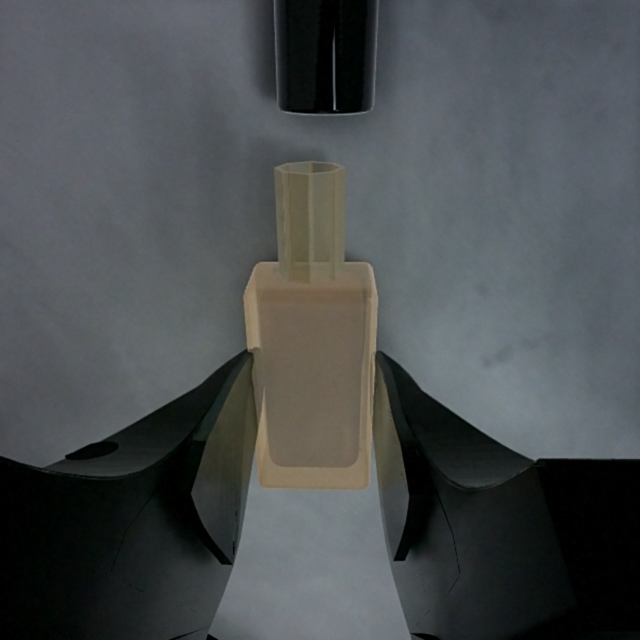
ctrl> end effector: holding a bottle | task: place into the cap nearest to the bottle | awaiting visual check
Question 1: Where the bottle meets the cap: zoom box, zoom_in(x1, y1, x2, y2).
zoom_in(80, 50, 460, 430)
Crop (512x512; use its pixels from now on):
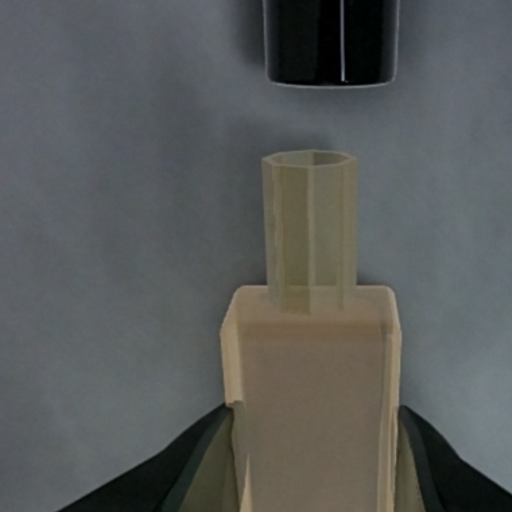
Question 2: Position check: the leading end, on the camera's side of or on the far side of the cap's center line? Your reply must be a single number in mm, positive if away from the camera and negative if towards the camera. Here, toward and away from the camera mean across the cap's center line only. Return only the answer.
0.3
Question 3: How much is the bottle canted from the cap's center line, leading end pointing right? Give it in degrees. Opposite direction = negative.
-1
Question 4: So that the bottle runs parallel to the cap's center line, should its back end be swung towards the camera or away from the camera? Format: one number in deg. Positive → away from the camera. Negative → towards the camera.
1
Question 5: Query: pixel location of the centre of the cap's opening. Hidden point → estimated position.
[330, 81]
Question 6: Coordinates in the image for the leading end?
[309, 158]
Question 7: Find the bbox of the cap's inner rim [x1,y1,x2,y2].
[276, 76, 385, 87]
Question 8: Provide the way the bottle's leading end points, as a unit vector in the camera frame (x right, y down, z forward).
[-0.01, -0.89, -0.45]
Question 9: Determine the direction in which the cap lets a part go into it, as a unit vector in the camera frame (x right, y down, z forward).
[0.00, -0.89, -0.46]
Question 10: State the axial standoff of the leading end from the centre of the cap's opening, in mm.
12.5 mm
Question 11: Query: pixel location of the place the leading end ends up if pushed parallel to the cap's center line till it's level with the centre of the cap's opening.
[309, 81]
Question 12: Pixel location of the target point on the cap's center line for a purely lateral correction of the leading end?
[330, 158]
